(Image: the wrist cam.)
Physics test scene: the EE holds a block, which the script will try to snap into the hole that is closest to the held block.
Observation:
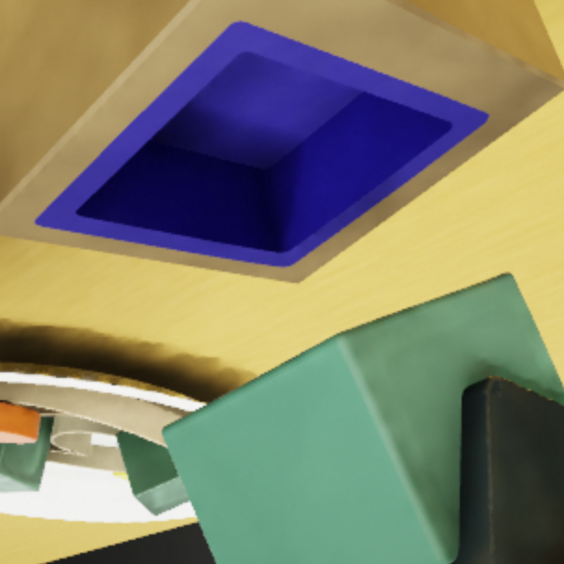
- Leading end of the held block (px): [336, 342]
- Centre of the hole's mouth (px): [270, 168]
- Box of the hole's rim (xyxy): [72, 44, 457, 255]
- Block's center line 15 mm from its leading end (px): [386, 454]
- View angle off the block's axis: 87.8 deg
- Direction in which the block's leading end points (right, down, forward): [-0.43, -0.89, 0.17]
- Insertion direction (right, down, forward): [-0.27, -0.83, 0.50]
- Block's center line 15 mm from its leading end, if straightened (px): [364, 459]
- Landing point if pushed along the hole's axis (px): [299, 186]
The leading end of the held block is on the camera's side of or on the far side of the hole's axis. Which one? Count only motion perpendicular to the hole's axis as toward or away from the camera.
Far side
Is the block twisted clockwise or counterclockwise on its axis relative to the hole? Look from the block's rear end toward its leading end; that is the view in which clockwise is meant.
Counterclockwise
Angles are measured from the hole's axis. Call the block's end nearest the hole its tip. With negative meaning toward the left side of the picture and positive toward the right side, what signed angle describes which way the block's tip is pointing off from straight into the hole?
-11.0°
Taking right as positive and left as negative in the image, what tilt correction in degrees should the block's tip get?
11.0°
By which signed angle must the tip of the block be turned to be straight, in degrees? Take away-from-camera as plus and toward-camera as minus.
+18.6°
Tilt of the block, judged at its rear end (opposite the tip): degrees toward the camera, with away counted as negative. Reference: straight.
-18.6°
